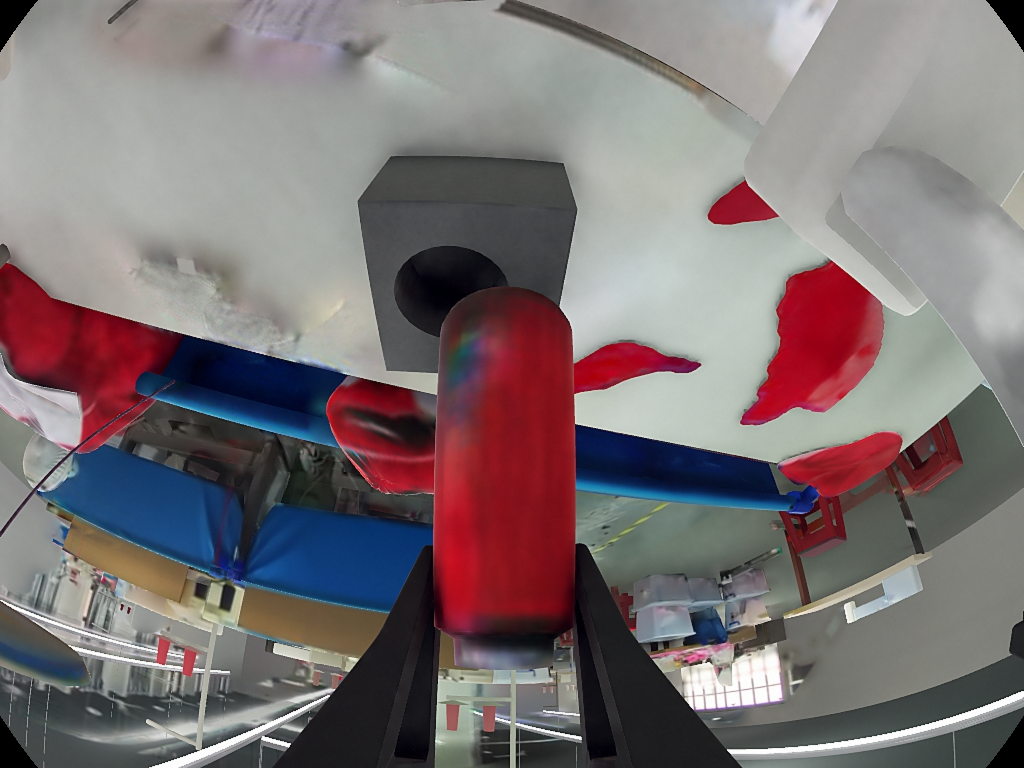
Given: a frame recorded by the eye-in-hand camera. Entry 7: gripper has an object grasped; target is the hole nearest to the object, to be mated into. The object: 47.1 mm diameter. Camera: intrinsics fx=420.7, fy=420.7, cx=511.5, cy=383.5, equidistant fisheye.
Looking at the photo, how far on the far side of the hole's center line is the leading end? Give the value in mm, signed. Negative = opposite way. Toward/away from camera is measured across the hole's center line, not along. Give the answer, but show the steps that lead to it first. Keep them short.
Leading end at (506, 330), hole at (451, 296)
Gap along the axis ≈ 24.2 mm
Pushed straight in, it lands at (507, 291)
Its miss has a component of 10.6 px nearer to the camera
Scale that way ≈ 1.94 px/mm
Offset = 10.6 / 1.94 = 5.5 mm
Answer: -5.5
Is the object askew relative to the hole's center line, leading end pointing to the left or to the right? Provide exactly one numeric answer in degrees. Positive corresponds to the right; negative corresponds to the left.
-1
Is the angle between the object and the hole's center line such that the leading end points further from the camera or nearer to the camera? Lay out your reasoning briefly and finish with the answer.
If it were straight, the object would be seen about 42° from end-on
It's seen about 49° from end-on
Its back end leans 49 - 42 = 7° further from the camera, so its leading end points nearer to the camera
Answer: Nearer
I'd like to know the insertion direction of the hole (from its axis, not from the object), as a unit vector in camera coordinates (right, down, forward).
[0.00, -0.76, 0.65]
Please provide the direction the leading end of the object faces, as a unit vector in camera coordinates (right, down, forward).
[0.00, -0.83, 0.55]
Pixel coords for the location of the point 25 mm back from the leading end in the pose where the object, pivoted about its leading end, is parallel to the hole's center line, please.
(505, 382)
